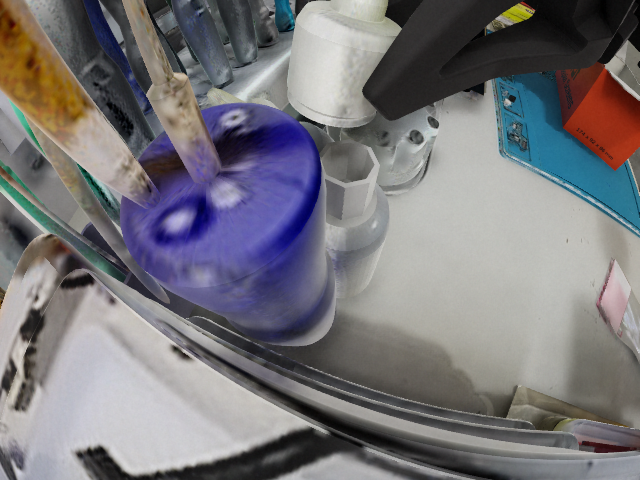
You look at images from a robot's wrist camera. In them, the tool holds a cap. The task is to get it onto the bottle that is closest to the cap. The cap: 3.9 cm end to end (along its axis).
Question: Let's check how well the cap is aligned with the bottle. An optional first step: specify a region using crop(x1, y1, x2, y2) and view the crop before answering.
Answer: crop(200, 0, 490, 290)
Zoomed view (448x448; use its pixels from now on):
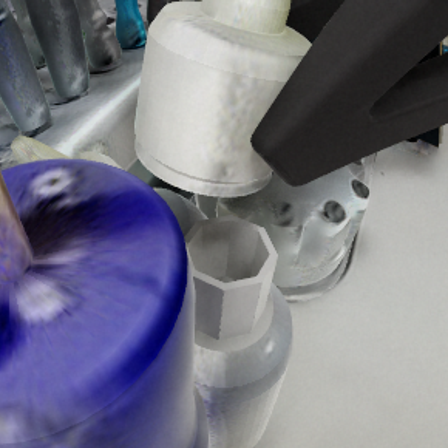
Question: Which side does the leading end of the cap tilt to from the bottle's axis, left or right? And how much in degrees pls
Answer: Left, 12°
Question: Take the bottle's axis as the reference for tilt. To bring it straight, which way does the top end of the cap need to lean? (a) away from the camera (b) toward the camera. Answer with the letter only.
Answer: b
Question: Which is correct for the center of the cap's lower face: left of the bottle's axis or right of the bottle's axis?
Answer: Left
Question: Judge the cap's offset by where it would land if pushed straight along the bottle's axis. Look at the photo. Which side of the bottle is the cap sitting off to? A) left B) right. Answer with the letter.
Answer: A
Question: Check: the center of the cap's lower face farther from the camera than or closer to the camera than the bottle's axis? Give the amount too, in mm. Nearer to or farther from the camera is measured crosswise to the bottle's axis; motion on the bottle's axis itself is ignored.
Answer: Farther, 3.8 mm
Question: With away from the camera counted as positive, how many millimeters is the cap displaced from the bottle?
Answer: 3.8 mm
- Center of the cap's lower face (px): (206, 150)
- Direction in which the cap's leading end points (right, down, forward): [-0.19, 0.45, 0.87]
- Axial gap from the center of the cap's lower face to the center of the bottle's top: 19.3 mm
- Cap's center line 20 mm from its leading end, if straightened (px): (208, 33)
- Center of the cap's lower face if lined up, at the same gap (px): (236, 167)
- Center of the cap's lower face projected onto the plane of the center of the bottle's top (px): (204, 232)
